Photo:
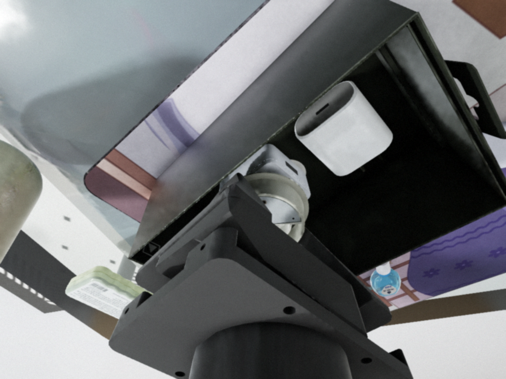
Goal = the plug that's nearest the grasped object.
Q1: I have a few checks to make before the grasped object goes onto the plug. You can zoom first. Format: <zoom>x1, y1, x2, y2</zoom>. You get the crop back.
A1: <zoom>170, 100, 330, 260</zoom>
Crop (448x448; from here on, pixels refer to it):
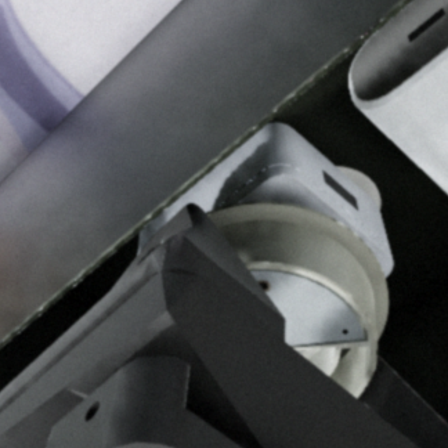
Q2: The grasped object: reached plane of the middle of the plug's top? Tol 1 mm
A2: no
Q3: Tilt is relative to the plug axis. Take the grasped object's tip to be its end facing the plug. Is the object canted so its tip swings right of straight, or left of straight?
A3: Right
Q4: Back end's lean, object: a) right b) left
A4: b
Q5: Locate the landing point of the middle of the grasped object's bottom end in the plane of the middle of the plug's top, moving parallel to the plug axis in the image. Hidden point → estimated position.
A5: [264, 272]
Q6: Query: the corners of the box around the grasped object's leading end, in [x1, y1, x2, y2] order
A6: [147, 199, 387, 387]
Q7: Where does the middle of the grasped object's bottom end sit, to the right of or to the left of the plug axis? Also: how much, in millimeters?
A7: 0.4 mm right
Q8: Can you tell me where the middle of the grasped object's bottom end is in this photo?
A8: [266, 301]
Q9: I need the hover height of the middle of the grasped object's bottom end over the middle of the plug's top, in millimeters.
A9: 10.0
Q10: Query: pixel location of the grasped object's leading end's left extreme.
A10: [148, 304]
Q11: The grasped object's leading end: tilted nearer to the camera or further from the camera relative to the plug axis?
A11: further
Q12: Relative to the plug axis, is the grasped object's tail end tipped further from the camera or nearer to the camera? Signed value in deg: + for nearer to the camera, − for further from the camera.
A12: 7
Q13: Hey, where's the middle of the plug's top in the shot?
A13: [263, 280]
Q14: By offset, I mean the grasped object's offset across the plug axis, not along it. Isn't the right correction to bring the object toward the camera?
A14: No
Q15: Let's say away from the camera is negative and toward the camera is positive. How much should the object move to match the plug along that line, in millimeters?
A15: -2.8 mm
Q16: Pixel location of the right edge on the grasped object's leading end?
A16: [388, 298]
